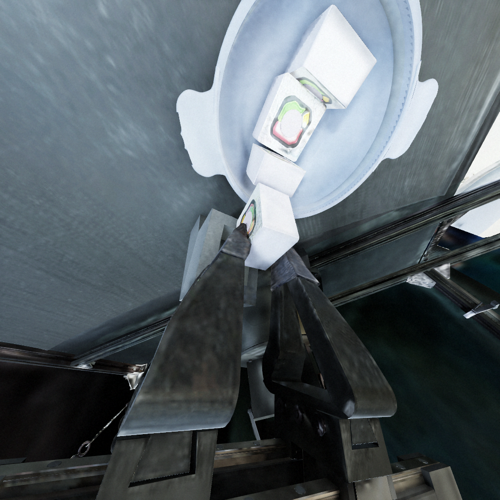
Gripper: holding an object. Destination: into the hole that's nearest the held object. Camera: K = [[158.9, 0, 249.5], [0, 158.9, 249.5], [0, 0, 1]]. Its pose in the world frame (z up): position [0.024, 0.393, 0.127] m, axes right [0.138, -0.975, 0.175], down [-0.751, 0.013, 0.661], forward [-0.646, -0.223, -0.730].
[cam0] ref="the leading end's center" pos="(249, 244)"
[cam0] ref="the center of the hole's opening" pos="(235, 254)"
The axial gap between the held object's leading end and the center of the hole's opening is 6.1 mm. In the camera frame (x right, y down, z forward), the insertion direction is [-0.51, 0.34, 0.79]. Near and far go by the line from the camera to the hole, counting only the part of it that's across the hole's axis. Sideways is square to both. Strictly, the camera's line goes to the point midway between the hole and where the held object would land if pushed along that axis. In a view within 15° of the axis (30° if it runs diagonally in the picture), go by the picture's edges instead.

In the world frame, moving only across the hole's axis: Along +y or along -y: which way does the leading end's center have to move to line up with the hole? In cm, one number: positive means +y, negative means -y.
0.9
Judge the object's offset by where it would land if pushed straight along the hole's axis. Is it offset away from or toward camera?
Away
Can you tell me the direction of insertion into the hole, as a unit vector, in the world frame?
[-0.84, 0.32, -0.44]
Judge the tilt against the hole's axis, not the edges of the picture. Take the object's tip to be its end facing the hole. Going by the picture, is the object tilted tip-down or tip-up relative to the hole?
tip-down
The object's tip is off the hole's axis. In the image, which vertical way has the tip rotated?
Down
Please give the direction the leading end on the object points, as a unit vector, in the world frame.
[-0.93, 0.26, -0.25]
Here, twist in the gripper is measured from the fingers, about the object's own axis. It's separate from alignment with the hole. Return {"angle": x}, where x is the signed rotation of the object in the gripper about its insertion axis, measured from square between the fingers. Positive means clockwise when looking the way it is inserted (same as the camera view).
{"angle": -4}
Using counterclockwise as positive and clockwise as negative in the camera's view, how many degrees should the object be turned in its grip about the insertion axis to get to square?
-4°
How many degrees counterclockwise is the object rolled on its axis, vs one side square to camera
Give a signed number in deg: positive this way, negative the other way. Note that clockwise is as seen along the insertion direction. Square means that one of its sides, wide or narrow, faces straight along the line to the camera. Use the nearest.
29
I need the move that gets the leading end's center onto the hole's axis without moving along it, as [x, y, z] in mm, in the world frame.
[-0.1, 8.6, 6.6]
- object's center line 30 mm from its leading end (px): (271, 216)
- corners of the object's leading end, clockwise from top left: (236, 221), (261, 229), (264, 271), (234, 264)
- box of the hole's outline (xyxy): [213, 224, 252, 286]
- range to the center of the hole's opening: 11.4 cm
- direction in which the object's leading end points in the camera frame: [-0.43, 0.54, 0.73]
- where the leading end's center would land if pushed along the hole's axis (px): (245, 247)
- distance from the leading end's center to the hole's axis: 1.1 cm
